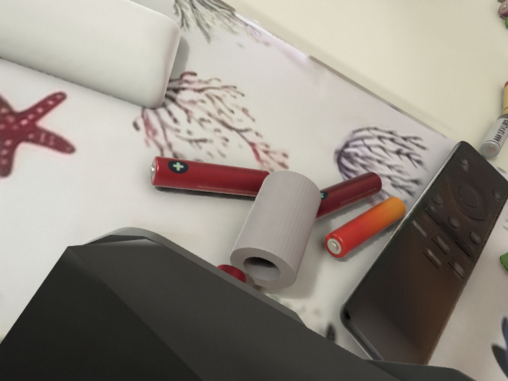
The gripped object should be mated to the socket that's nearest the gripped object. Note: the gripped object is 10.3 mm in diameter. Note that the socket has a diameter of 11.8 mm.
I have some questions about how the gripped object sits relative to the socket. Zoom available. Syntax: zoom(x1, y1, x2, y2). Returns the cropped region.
zoom(170, 200, 320, 350)
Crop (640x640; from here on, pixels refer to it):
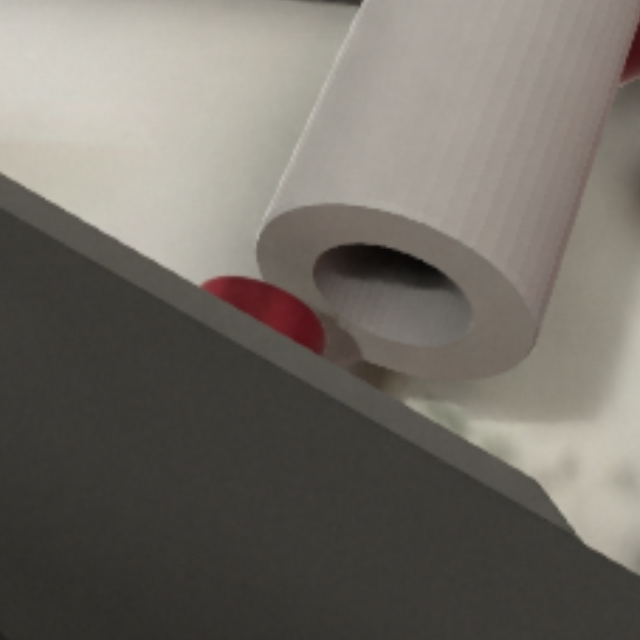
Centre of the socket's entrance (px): (392, 296)
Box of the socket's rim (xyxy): [313, 243, 473, 345]
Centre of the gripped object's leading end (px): (268, 300)
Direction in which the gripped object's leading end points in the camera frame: [0.32, -0.71, 0.62]

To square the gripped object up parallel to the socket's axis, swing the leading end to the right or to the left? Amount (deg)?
0°
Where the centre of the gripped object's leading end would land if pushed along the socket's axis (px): (279, 275)

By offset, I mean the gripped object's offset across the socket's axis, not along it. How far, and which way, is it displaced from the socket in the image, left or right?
8 mm left

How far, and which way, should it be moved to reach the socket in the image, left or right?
8 mm right
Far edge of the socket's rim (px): (374, 334)

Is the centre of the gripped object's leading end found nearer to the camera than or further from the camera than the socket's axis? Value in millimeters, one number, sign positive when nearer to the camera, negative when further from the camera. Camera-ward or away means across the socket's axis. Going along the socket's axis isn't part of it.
-4

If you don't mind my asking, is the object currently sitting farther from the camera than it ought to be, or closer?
farther
